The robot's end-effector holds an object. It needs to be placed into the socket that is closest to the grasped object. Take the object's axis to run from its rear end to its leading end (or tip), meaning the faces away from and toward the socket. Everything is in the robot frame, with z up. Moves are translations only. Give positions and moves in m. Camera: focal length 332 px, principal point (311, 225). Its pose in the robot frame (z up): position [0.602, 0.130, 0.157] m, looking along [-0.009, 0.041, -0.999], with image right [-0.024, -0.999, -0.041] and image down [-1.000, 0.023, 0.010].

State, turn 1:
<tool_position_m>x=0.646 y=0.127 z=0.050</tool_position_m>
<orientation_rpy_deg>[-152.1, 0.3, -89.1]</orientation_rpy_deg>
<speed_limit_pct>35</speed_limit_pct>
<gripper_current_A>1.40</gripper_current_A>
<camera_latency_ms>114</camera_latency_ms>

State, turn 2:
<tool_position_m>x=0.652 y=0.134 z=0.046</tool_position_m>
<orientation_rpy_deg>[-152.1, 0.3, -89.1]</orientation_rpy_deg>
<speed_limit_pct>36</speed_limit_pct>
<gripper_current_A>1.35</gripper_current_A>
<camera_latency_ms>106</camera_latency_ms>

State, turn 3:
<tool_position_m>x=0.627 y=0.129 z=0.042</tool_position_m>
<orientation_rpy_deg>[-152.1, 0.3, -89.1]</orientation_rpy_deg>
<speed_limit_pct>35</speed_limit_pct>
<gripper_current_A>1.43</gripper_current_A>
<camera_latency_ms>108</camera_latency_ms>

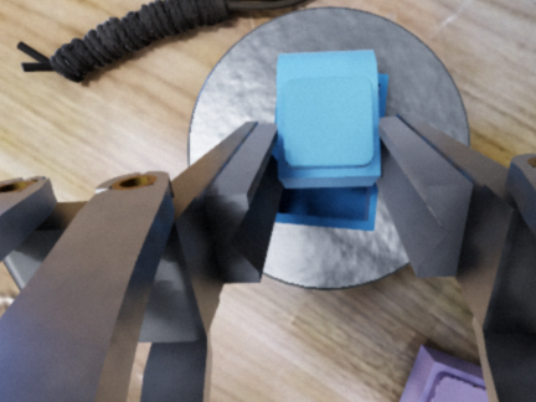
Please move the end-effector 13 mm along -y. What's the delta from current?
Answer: x=0.000 y=-0.013 z=0.000
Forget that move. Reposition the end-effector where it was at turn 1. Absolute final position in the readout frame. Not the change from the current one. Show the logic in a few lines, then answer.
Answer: Now at x=0.627 y=0.129 z=0.042
Move by x=0.019 y=-0.002 z=0.008
x: 0.627 + 0.019 = 0.646
y: 0.129 - 0.002 = 0.127
z: 0.042 + 0.008 = 0.050
So: x=0.646 y=0.127 z=0.050
